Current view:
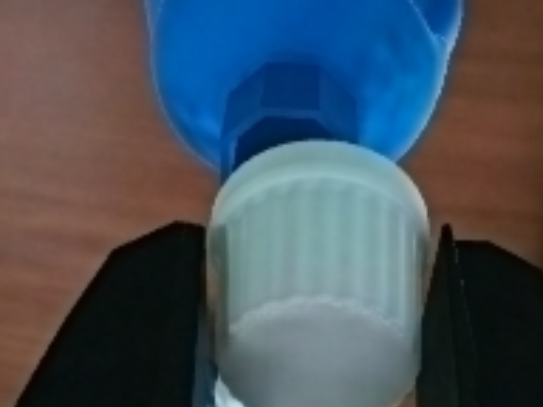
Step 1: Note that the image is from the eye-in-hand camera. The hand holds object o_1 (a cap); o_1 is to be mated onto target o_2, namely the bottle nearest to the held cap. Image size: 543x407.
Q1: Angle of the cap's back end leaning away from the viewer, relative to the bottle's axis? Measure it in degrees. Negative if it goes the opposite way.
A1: 0
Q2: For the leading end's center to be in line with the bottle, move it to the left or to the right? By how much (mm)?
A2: left, 4.3 mm
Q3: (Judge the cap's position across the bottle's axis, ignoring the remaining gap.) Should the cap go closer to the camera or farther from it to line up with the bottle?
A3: Farther
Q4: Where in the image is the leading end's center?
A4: [319, 224]
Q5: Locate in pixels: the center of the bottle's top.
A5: [288, 166]
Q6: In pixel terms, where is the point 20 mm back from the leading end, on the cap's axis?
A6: [318, 346]
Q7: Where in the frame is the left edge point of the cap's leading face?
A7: [212, 219]
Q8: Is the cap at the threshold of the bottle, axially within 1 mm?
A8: no
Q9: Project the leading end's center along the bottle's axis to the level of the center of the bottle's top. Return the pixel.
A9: [320, 140]
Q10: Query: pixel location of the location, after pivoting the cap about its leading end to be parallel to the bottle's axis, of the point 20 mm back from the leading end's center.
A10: [318, 346]
